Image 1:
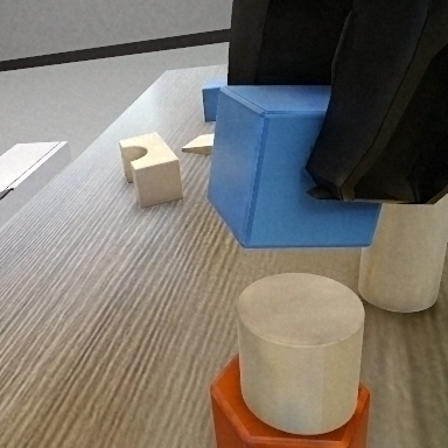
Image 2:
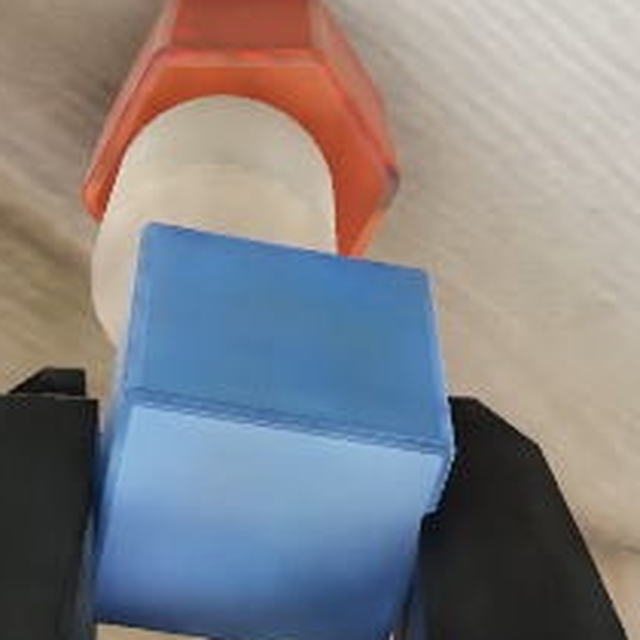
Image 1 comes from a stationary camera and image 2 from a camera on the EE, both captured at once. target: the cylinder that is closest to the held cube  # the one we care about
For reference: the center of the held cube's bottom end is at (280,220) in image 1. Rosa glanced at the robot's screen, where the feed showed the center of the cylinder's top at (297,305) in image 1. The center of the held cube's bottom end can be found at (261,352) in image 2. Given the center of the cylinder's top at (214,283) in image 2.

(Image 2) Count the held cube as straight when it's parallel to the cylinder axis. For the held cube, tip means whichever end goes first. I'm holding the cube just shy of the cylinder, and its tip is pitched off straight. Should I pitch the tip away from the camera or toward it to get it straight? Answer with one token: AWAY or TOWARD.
AWAY

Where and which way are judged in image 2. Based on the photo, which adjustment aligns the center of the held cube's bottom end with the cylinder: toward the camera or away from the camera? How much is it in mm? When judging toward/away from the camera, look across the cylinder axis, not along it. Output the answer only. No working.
Away, 1 mm

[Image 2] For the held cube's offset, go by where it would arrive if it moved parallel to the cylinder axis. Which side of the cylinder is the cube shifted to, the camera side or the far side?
The camera side, 1 mm.

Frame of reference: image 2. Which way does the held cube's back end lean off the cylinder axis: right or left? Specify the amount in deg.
Right, 1°

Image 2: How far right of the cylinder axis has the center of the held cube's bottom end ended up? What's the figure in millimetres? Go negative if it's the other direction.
+6

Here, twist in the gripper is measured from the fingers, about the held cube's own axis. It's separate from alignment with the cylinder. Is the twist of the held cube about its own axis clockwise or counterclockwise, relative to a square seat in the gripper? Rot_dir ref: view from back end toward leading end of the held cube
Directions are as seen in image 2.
Clockwise
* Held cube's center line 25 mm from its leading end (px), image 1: (300,114)
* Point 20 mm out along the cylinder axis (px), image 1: (296,235)
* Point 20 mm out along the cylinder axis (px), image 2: (207,352)
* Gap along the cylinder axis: 21 mm
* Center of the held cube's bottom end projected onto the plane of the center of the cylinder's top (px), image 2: (263,279)
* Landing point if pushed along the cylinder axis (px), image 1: (282,293)
